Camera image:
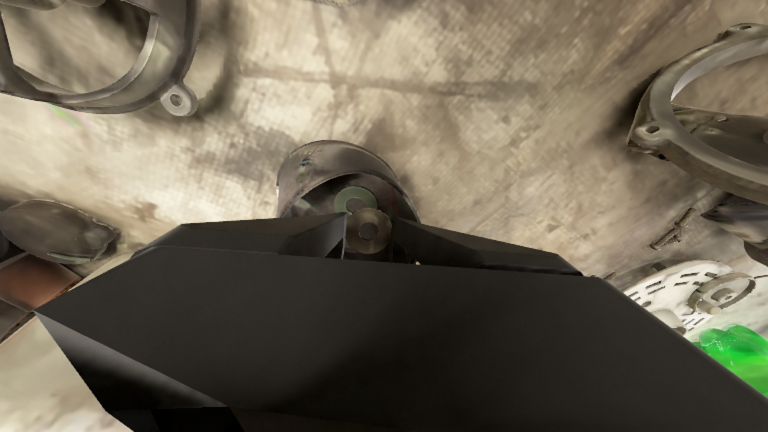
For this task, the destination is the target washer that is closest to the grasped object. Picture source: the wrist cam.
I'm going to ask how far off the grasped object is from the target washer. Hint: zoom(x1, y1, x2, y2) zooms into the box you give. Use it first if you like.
zoom(290, 140, 420, 270)
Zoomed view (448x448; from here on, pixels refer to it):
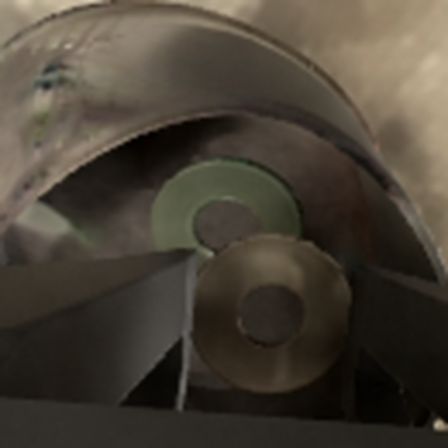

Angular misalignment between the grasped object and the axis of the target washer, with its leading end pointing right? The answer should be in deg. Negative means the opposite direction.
+0.5

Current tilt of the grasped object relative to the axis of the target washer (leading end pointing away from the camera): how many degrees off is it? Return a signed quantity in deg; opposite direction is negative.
+19.7

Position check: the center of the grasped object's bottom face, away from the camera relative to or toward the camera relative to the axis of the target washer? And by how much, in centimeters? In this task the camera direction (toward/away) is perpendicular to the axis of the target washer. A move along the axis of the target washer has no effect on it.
toward, 0.3 cm

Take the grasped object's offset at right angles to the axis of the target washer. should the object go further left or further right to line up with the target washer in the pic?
further left

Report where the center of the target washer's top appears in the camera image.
(228, 229)

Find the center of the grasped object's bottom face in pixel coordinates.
(271, 312)

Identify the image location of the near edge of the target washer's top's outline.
(228, 159)

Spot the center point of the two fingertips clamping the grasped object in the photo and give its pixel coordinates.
(272, 300)

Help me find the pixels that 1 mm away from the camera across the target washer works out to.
4.9

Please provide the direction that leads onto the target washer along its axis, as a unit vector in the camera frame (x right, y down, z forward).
[-0.06, -0.55, 0.83]

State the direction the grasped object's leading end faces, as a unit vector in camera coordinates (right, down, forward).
[-0.08, -0.24, 0.97]

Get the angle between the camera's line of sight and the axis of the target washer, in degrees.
31.4 degrees

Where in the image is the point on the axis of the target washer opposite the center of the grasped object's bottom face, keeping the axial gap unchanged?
(221, 324)
